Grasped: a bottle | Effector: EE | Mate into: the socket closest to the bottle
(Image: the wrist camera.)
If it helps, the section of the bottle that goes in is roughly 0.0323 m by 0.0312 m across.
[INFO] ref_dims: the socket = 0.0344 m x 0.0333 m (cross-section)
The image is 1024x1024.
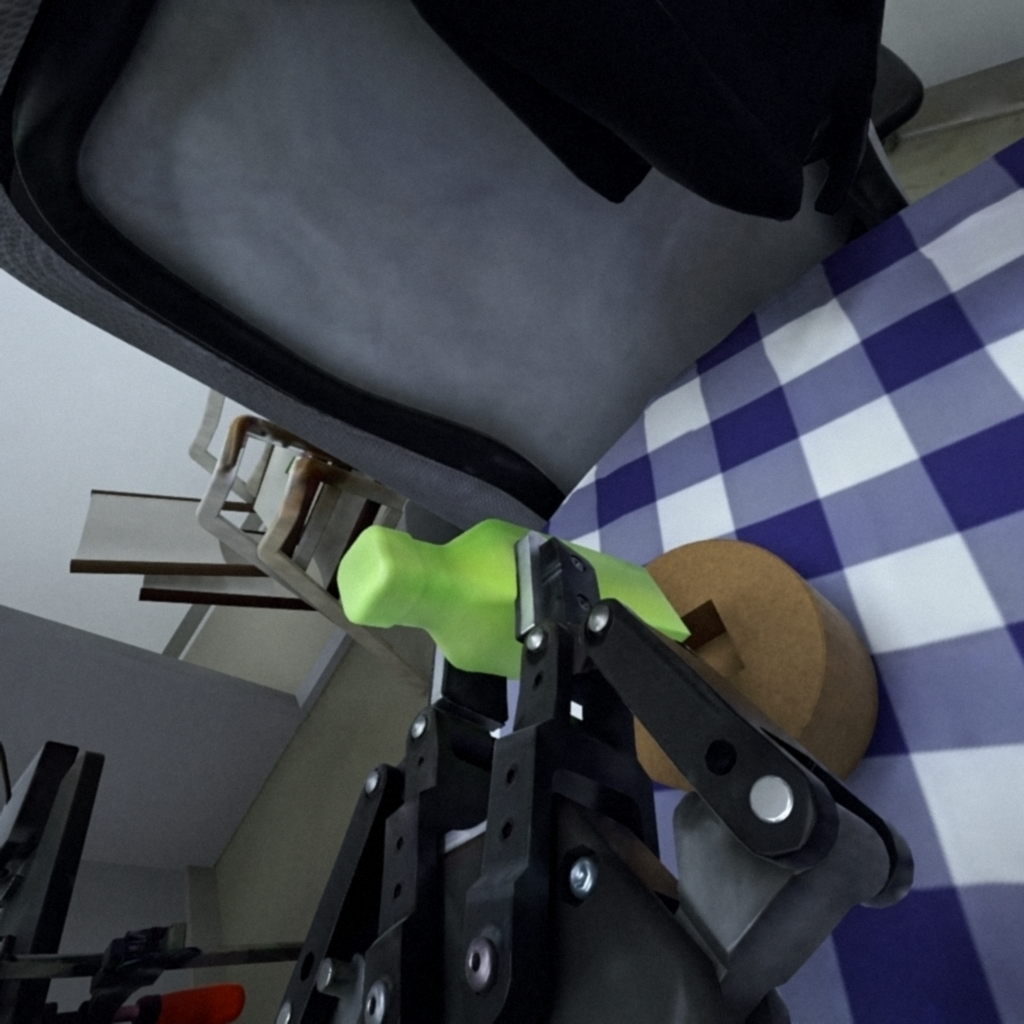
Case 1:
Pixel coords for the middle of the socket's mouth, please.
[691, 652]

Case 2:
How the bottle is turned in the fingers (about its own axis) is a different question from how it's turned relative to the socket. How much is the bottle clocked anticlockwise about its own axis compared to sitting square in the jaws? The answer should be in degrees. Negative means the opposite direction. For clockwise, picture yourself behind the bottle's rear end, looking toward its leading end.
7

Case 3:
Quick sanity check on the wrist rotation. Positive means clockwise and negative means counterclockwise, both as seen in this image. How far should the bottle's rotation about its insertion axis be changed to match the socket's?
6°

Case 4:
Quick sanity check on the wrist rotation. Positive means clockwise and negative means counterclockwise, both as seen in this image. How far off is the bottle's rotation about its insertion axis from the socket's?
-6°

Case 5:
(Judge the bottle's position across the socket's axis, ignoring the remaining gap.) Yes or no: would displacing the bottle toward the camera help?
No

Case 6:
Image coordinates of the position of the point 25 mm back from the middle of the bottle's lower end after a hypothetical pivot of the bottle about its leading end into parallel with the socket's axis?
[598, 603]

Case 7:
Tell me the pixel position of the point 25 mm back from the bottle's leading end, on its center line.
[599, 620]

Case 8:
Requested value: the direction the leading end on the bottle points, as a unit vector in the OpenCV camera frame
[0.70, 0.24, 0.67]

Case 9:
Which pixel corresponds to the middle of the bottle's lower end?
[639, 627]

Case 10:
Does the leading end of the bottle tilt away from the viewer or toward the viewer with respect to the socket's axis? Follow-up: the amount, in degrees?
8° away

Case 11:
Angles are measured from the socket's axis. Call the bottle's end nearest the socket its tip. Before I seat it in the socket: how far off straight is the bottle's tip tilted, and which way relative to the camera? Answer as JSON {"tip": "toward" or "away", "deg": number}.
{"tip": "away", "deg": 8}

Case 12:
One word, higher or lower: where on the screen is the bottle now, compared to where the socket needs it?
lower

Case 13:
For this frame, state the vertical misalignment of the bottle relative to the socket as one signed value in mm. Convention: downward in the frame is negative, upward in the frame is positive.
-1.8 mm

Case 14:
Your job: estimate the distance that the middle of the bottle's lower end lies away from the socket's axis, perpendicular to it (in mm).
2.0
